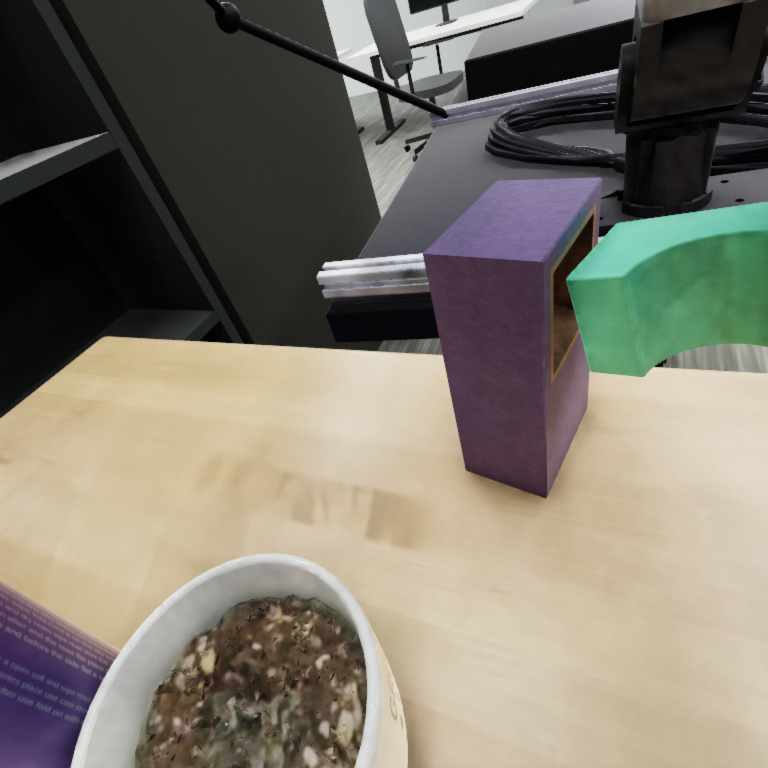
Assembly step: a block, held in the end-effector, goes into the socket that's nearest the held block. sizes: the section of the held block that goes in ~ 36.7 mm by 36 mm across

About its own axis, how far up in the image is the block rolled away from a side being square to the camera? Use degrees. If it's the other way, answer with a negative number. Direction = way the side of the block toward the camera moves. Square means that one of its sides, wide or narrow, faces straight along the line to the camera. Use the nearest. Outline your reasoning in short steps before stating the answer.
Across its leading end, its midline runs from (591,249) to (612,341)
Square to the camera, that would run from (605,242) to (599,350)
So it's rolled about 32° down in the image
Final answer: -32

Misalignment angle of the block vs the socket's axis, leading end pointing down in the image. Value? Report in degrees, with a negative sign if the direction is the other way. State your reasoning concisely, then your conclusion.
Leading end at (602,297)
30 mm back along its center line: (705,295)
If it were straight, that would be at (708,308)
The difference has a component of 12.7 px up in the image
At about 3.52 px/mm, that's 12.7 / 3.52 = 3.6 mm
Its rear end leans asin(3.6 / 30) = 7° that way, so its leading end points down in the image
Final answer: 7

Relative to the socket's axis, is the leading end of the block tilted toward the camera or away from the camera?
Away
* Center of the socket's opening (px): (573,295)
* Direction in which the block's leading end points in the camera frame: [-0.63, -0.12, 0.77]
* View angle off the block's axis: 64 degrees
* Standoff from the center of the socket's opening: 9.5 mm
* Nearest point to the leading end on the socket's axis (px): (602,298)
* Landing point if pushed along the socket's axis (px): (573,294)
